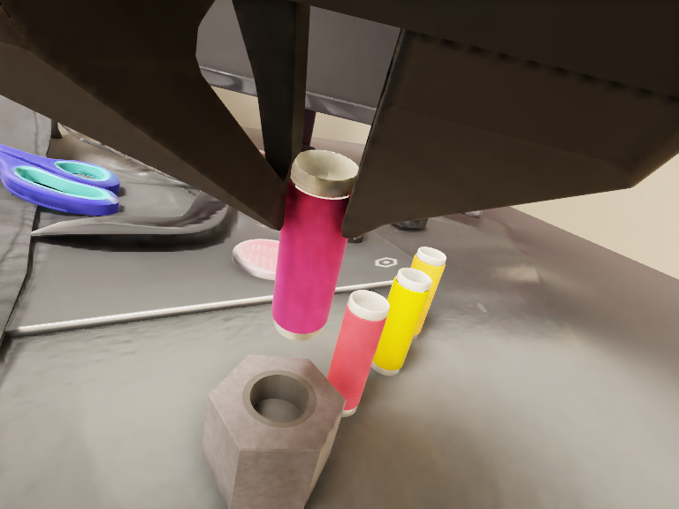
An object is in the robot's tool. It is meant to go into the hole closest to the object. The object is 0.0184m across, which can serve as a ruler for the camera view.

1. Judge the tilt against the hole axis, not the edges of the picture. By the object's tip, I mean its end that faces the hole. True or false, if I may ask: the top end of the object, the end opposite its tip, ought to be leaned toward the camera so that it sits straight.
False

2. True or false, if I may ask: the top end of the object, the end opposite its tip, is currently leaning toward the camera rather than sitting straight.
True

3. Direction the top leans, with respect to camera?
Toward the camera.

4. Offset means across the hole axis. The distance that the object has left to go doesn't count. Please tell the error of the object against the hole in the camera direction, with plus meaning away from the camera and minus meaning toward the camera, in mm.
+4.4 mm

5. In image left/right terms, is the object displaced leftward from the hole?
No

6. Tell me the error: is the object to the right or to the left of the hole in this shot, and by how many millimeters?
To the right, 0.7 millimeters

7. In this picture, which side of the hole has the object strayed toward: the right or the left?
It has strayed toward the right.
